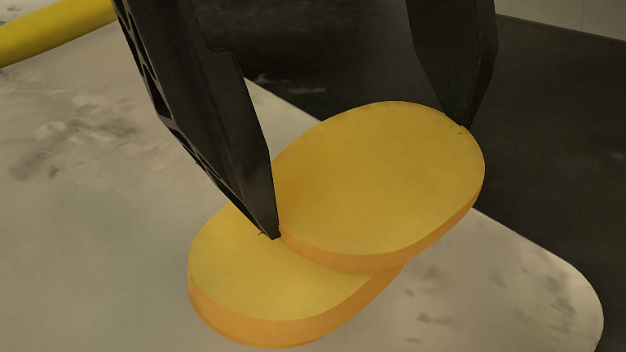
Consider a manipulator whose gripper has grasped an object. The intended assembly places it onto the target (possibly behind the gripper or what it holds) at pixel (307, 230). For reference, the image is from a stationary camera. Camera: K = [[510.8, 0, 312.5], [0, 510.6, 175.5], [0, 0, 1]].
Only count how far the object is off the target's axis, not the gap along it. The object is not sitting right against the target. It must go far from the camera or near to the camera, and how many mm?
Near to the camera, by 16.8 mm.
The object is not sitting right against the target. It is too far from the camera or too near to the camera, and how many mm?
Too far from the camera, by 16.8 mm.
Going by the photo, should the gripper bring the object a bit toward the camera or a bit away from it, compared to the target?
A bit toward the camera, 16.8 mm.
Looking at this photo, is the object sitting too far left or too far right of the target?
It's sitting too far right.
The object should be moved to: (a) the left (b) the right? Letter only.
a
